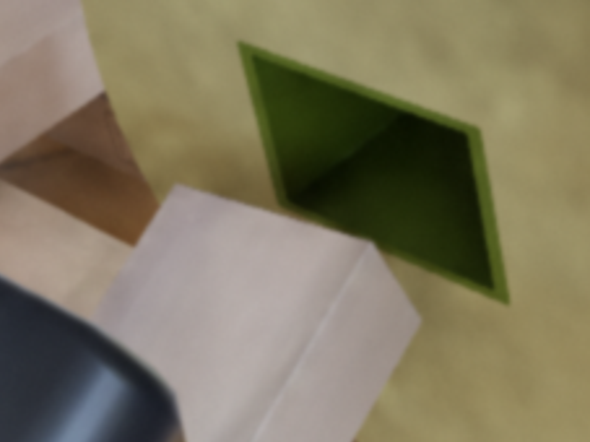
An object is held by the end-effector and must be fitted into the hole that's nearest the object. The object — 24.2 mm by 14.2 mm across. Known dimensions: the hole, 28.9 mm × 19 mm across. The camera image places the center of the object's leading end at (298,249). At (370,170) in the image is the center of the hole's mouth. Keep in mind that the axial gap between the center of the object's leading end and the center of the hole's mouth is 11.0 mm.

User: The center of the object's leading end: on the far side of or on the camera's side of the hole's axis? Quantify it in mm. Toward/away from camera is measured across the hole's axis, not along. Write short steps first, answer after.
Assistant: Leading end at (298,249), hole at (370,170)
Gap along the axis ≈ 11.0 mm
Pushed straight in, it lands at (373,190)
Its miss has a component of 9.8 px away from the camera
Scale that way ≈ 5.31 px/mm
Offset = 9.8 / 5.31 = 1.8 mm
Answer: 1.8 mm to the far side
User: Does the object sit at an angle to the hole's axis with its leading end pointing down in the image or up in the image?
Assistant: up
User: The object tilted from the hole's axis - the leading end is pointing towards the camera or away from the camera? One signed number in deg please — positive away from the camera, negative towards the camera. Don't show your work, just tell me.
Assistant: -8
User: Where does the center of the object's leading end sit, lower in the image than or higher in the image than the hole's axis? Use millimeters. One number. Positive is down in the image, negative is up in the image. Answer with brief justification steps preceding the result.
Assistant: Leading end at (298,249), hole at (370,170)
Gap along the axis ≈ 11.0 mm
Pushed straight in, it lands at (373,190)
Its miss has a component of 17.9 px down in the image
Scale that way ≈ 10.03 px/mm
Offset = 17.9 / 10.03 = 1.8 mm
Answer: 1.8
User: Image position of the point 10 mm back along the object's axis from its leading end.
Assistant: (247,333)
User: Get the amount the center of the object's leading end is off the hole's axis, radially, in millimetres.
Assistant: 2.6
